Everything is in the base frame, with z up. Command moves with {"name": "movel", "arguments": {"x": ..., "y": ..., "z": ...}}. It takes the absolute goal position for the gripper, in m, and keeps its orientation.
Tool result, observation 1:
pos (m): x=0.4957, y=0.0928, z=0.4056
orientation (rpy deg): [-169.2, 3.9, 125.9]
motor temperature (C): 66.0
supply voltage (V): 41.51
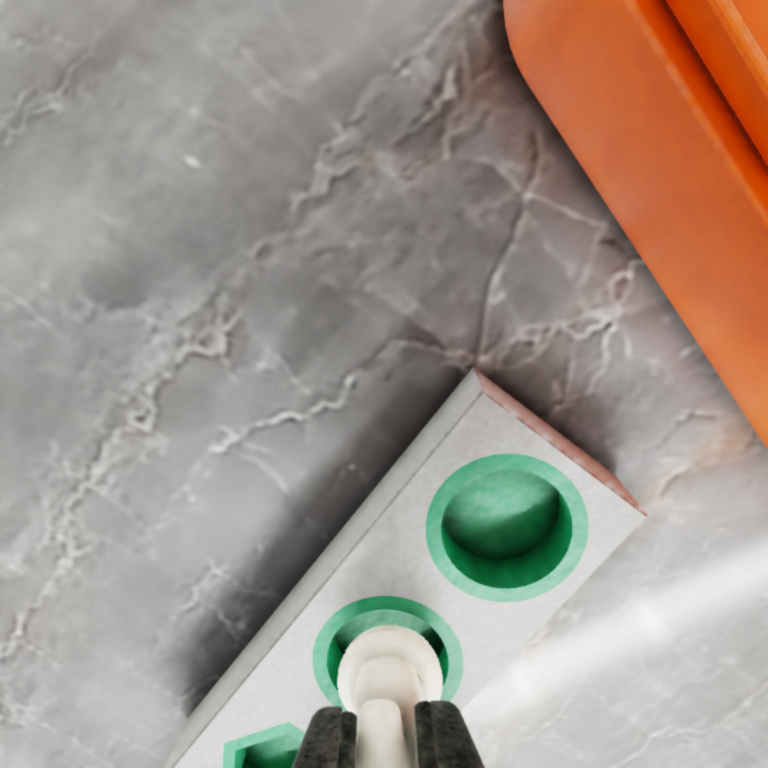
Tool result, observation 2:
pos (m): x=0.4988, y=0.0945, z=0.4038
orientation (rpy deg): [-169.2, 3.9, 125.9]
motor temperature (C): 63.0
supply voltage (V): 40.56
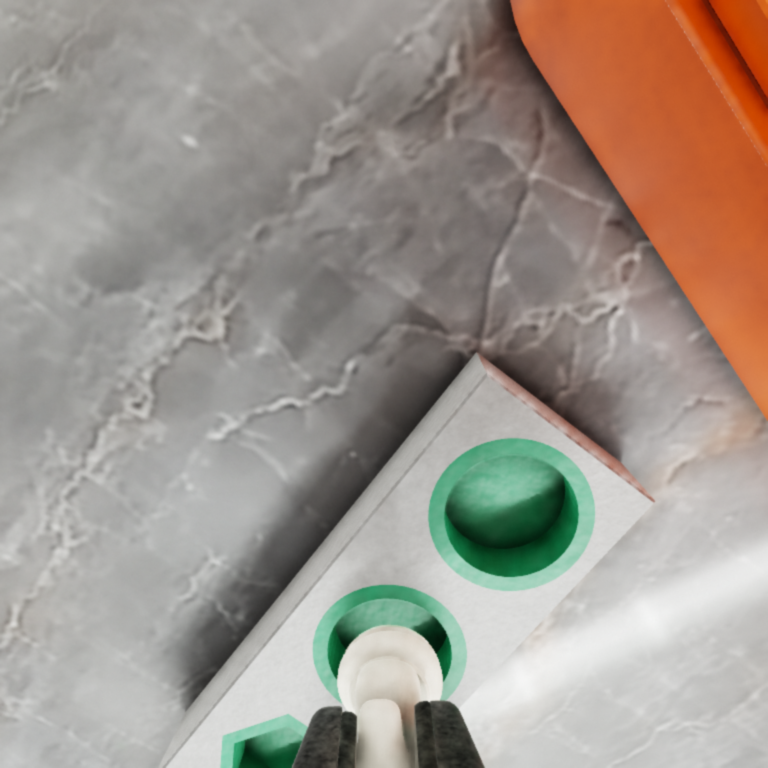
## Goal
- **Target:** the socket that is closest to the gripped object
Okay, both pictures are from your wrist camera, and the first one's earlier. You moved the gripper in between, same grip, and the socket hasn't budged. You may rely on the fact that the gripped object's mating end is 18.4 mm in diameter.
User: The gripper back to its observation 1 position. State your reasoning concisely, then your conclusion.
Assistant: Now at x=0.4988, y=0.0945, z=0.4038
Move by x=-0.0031, y=-0.0017, z=0.0018
x: 0.4988 - 0.0031 = 0.4957
y: 0.0945 - 0.0017 = 0.0928
z: 0.4038 + 0.0018 = 0.4056
Answer: {"name": "movel", "arguments": {"x": 0.4957, "y": 0.0928, "z": 0.4056}}

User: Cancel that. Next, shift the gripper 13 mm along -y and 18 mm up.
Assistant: {"name": "movel", "arguments": {"x": 0.4988, "y": 0.0815, "z": 0.4218}}
